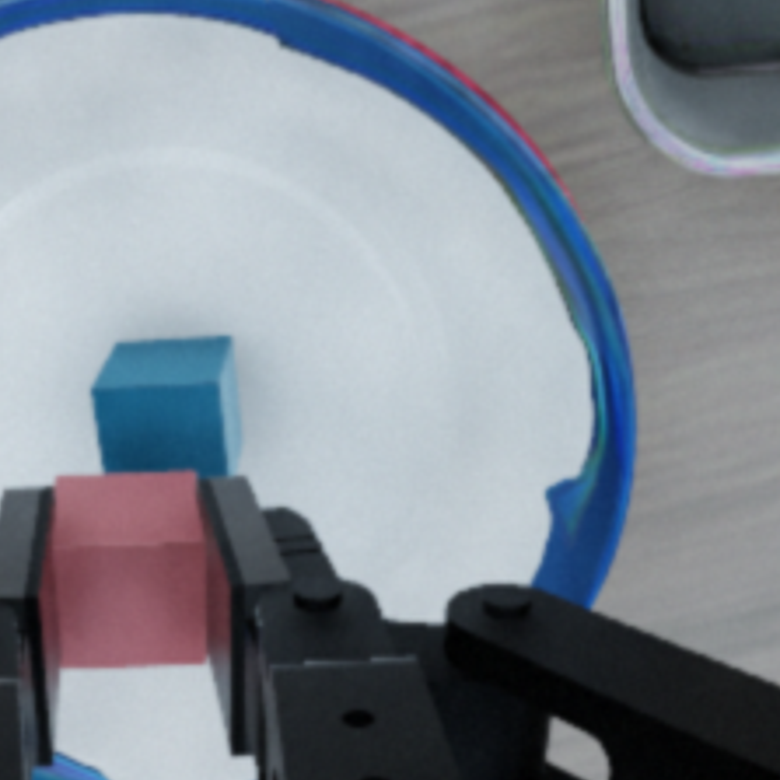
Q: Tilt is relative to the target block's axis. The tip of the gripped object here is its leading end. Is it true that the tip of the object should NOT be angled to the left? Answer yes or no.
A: yes
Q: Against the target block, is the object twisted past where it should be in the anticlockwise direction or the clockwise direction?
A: clockwise
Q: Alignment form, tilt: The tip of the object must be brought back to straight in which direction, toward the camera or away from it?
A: The tip must be brought back 4.4° toward the camera.
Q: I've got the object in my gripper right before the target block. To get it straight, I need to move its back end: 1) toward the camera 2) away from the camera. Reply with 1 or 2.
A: 2
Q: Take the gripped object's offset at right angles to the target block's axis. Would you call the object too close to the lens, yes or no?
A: No
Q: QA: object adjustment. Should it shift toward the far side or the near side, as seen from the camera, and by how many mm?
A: Near side, 8 mm
